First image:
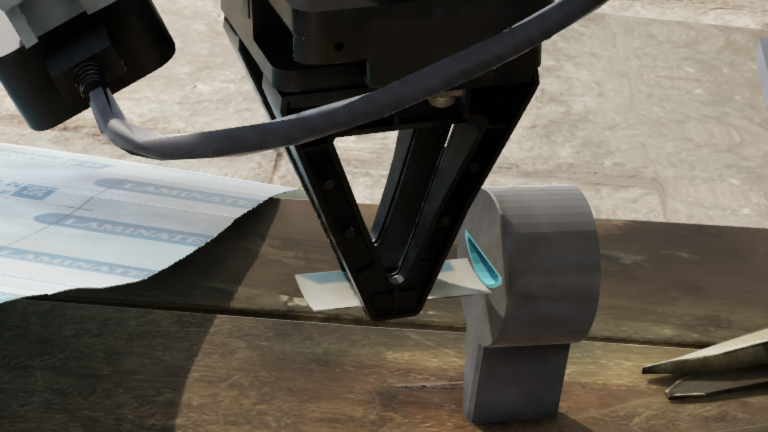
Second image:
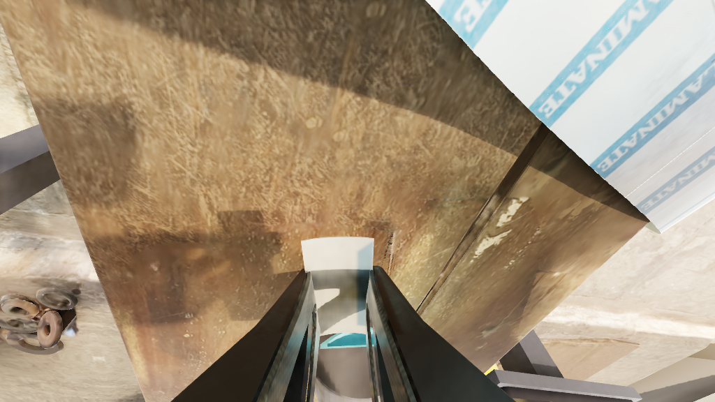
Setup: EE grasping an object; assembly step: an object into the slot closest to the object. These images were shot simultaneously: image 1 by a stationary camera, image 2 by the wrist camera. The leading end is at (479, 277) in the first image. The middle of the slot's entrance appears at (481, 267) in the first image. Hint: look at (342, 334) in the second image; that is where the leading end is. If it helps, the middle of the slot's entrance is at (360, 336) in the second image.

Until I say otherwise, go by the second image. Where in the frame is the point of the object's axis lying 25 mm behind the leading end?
(340, 292)
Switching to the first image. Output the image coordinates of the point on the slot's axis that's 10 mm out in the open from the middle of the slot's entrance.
(447, 268)
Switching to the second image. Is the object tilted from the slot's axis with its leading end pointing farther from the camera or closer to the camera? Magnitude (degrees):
3 deg closer
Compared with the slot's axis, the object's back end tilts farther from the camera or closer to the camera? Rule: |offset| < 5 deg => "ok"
ok
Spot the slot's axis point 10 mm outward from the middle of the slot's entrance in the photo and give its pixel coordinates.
(361, 322)
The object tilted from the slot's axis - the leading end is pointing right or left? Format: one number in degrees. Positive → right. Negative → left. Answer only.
1
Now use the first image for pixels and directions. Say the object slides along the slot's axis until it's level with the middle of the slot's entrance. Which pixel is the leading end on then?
(490, 277)
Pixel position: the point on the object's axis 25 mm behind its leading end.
(392, 286)
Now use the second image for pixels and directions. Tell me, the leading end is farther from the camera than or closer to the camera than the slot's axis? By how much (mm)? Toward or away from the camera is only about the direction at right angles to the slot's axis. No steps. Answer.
0.7 mm closer
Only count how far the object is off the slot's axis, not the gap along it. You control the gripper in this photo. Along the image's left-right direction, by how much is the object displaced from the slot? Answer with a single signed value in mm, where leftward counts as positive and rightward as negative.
+7.8 mm
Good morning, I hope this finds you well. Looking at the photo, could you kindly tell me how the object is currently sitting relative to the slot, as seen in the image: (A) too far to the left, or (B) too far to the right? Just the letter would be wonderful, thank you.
A
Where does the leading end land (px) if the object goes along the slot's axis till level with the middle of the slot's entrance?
(342, 338)
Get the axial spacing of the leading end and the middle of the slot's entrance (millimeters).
3.2
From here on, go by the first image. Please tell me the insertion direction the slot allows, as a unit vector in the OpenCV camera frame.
[0.96, -0.03, 0.28]
